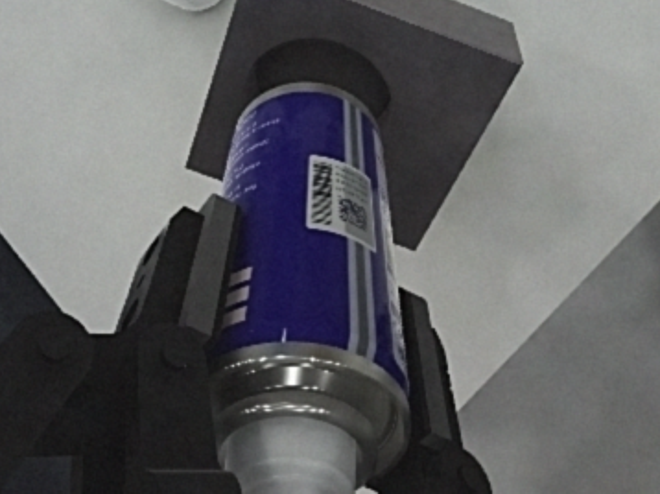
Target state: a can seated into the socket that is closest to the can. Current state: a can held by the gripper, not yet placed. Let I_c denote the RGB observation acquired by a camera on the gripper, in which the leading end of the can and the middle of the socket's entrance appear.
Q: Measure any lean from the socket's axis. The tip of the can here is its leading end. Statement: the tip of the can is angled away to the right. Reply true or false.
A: false
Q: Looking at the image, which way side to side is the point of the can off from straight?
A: Left
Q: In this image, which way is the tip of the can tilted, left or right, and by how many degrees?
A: Left, 8 degrees
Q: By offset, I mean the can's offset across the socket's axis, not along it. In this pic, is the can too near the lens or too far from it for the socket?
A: Too far
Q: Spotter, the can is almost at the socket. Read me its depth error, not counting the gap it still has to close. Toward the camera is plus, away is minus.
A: -2.1 mm
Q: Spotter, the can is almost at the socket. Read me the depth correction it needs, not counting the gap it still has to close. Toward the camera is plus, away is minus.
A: +2.1 mm
